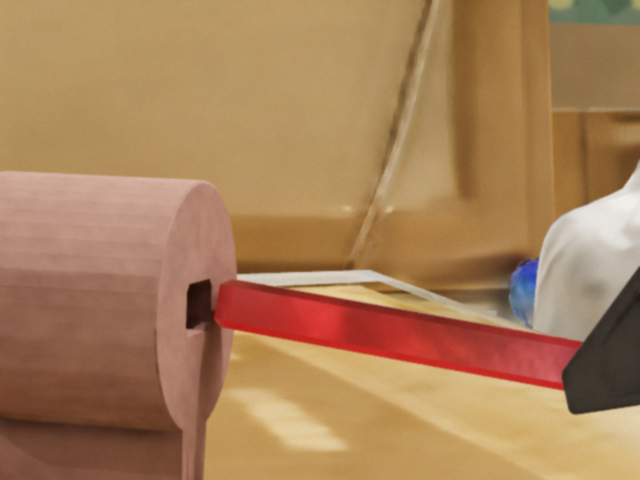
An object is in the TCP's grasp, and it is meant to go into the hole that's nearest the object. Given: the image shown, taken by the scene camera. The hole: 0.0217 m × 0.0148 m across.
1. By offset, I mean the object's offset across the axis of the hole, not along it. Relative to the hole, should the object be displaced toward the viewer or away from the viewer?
Toward the viewer
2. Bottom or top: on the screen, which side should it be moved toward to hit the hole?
bottom
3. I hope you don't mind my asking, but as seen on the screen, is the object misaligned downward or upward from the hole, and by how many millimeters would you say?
Upward, 2.0 mm
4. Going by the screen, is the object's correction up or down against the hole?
The correction is down on the screen.
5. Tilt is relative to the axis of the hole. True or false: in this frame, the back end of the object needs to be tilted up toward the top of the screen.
True
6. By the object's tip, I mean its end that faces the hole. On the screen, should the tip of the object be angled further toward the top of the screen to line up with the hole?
No
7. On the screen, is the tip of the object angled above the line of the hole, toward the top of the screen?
Yes
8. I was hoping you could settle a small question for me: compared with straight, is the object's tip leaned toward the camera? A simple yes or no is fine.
Yes
